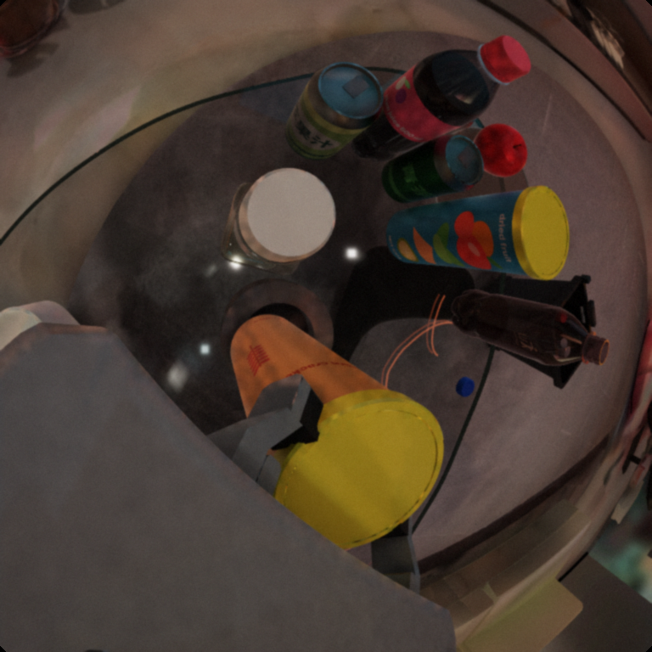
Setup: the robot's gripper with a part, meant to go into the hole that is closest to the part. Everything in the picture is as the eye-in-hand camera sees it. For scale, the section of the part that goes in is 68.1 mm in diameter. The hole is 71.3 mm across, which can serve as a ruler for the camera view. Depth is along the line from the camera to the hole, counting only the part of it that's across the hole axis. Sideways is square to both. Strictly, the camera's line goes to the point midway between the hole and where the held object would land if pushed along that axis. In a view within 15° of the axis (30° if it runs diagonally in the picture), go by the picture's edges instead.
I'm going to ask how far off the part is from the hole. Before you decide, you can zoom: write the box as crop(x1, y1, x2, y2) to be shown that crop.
crop(80, 230, 460, 610)
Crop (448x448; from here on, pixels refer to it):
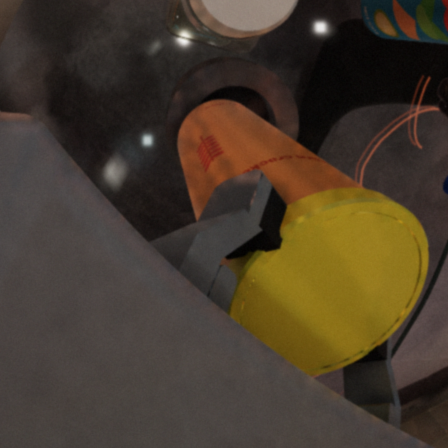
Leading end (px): (220, 141)
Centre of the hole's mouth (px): (234, 128)
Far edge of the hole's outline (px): (253, 164)
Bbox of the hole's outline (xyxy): [191, 85, 276, 169]
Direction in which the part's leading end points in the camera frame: [-0.35, -0.18, 0.92]
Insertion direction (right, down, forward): [-0.31, -0.22, 0.93]
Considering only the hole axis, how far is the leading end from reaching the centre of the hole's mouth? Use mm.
Can't tell exactly from this far: about 0 to 25 mm. A closer look would settle it.
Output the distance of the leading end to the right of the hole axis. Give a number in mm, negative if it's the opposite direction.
-15.0
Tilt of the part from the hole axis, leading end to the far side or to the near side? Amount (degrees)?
1° to the far side
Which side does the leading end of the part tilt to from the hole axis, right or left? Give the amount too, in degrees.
3° left
